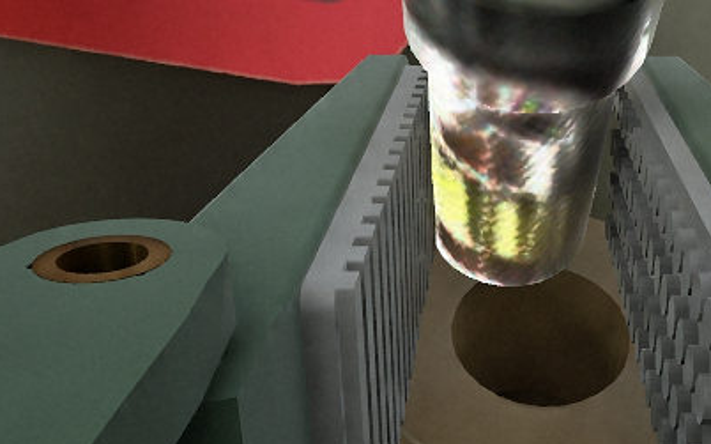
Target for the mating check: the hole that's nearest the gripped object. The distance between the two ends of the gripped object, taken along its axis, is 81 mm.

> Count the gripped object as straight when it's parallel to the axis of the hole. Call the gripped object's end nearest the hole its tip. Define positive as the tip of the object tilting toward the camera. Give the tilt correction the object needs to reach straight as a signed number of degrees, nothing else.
7
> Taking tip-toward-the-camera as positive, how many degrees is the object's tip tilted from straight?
-7 degrees
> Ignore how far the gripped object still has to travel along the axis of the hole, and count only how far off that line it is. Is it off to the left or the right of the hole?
left
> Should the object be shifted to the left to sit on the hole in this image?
No
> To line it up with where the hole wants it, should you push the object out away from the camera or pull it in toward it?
Push out
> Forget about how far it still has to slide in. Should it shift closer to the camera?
No
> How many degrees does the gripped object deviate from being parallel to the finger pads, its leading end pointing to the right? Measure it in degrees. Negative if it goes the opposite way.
-3
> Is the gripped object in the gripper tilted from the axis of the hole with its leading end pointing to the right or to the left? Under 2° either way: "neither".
neither
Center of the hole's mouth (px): (540, 331)
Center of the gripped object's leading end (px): (507, 221)
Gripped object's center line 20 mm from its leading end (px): (518, 110)
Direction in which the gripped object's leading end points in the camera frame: [-0.04, 0.51, 0.86]
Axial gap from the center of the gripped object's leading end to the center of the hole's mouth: 22 mm
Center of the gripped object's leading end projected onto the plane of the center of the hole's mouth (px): (501, 331)
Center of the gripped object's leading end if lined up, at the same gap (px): (551, 221)
